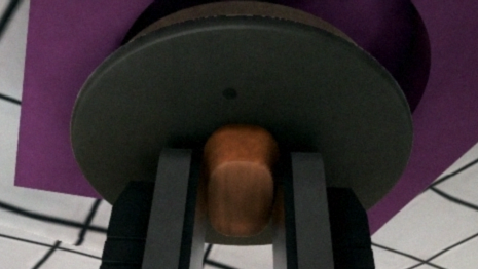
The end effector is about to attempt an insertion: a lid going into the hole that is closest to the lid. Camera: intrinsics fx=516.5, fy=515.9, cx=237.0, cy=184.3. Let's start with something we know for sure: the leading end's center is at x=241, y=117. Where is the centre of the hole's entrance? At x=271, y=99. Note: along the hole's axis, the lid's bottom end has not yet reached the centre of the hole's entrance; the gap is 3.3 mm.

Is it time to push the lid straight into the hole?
No. Swing the lid's rear end 5° right, pivoting on its leading end. Move the lid 0.6 cm right. Then guide it straight in.

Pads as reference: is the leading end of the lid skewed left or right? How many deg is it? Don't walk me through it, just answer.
1° left

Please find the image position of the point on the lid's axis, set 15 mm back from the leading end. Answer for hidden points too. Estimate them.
x=240, y=178

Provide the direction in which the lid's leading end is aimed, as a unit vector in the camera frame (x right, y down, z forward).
[0.02, -0.80, 0.60]

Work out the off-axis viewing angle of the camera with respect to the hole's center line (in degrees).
45

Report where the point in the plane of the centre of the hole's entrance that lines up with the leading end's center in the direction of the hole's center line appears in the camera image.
x=240, y=105

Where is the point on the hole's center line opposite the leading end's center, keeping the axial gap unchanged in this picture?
x=273, y=111
